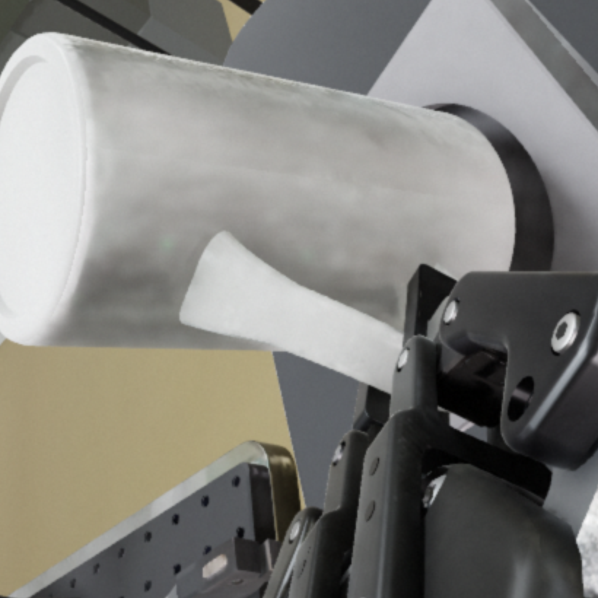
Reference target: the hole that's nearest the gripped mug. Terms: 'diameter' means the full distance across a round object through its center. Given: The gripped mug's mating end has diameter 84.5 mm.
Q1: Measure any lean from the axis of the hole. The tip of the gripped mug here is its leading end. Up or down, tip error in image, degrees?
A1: Down 14°
